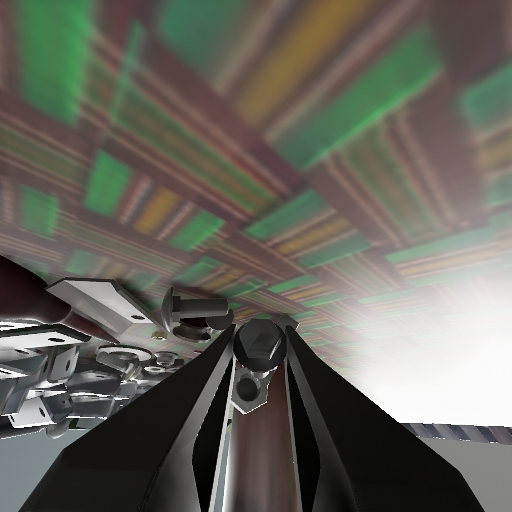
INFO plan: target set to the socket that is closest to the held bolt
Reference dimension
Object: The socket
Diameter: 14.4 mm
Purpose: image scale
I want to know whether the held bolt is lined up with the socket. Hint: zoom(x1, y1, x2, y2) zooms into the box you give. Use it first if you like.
zoom(210, 300, 310, 400)
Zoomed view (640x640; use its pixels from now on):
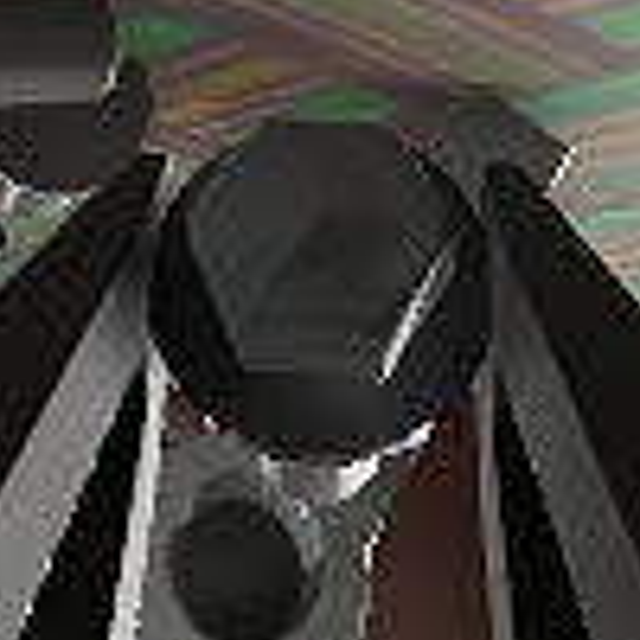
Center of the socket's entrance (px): (247, 555)
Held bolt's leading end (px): (317, 444)
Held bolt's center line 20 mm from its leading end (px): (320, 328)
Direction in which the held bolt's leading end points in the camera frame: [0.00, 0.76, 0.64]
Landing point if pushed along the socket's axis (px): (299, 473)
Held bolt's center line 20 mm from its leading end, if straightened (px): (346, 397)
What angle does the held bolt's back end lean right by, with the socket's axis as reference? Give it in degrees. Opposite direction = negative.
-5
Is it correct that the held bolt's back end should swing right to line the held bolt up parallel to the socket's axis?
Yes
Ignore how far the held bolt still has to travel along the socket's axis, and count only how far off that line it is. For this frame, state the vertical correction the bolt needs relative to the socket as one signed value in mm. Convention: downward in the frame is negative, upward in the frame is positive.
-6.6 mm
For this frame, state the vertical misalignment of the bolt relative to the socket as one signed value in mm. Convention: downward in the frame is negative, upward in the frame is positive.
+6.6 mm
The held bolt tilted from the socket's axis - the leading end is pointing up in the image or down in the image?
Down
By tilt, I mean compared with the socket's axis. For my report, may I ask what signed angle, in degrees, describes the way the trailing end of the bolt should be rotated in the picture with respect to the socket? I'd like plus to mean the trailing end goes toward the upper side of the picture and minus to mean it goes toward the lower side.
-14°
